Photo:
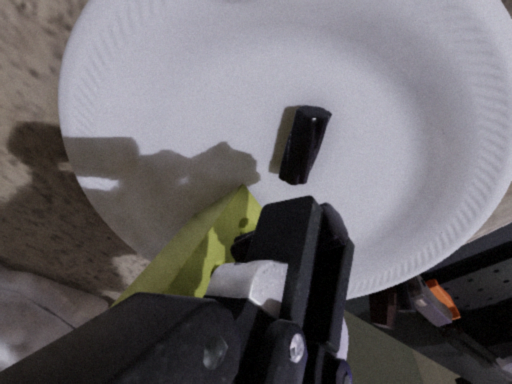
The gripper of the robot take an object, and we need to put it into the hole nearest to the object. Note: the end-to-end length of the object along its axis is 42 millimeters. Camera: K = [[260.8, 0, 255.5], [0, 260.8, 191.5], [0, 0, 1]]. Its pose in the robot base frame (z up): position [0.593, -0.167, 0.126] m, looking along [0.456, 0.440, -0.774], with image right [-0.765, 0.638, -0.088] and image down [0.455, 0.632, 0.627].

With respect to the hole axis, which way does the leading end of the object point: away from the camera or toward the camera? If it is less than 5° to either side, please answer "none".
none

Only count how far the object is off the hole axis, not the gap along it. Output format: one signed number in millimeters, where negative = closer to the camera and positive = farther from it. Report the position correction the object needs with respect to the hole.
-3.3

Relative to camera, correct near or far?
Near

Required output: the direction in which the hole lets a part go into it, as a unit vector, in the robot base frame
[1.00, 0.00, 0.00]

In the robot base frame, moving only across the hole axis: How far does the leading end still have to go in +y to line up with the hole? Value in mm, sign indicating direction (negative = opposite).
+2.7

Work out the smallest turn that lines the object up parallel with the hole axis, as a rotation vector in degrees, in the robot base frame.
[0, -3, 2]

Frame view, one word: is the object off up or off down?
up

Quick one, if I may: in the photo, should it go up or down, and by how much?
Down, 7.0 mm

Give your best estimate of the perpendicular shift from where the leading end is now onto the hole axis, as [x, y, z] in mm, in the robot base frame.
[0.0, 2.7, 7.3]

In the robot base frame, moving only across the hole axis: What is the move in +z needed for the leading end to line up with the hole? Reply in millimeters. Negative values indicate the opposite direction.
+7.3

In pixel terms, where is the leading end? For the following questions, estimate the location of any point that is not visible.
(242, 254)

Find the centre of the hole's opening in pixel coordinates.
(227, 280)

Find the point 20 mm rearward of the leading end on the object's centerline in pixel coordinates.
(283, 239)

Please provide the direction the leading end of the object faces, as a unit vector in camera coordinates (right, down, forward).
[-0.79, 0.40, 0.48]

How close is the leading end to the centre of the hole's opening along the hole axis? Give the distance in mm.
9.7 mm

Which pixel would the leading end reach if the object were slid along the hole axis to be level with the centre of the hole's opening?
(225, 262)
